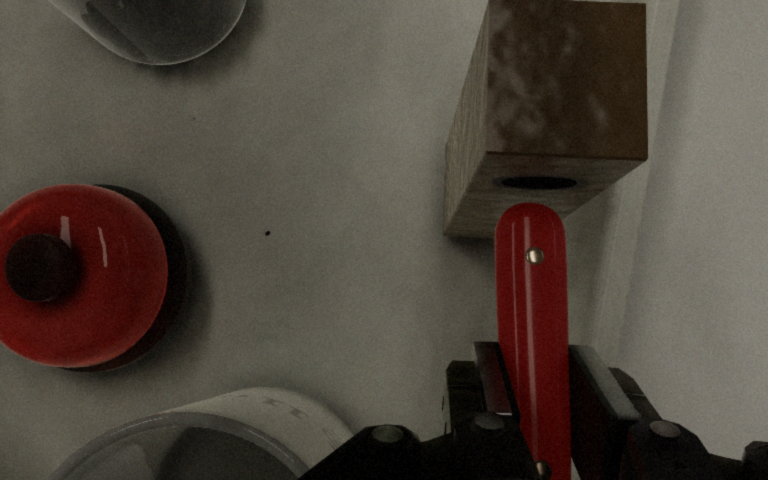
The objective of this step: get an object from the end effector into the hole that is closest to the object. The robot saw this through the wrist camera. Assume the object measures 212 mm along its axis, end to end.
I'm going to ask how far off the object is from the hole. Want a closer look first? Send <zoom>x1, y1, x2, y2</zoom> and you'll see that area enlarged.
<zoom>430, 140, 740, 450</zoom>
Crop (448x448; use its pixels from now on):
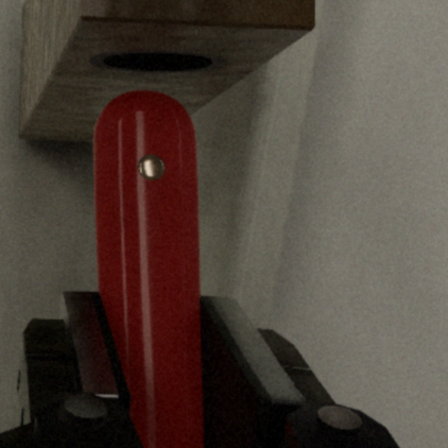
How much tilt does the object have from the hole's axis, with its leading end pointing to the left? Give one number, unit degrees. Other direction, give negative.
+2
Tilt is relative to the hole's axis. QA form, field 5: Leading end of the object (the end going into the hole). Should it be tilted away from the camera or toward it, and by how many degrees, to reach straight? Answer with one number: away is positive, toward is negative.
-9°
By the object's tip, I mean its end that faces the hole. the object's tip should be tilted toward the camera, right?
yes
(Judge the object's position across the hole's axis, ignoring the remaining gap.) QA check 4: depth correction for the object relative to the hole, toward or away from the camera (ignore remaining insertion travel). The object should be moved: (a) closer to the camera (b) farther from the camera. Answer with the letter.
a
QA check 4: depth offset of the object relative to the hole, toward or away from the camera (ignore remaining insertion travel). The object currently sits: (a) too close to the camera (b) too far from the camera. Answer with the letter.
b
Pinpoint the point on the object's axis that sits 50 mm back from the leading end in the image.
(151, 380)
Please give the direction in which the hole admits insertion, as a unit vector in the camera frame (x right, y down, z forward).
[0.05, -0.99, 0.15]
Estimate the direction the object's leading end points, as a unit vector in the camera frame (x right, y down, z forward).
[0.04, -0.95, 0.31]
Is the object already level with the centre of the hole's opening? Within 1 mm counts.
no
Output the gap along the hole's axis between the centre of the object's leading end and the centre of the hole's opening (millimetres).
4.6 mm
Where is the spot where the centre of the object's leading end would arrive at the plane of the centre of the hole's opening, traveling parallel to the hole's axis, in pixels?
(143, 67)
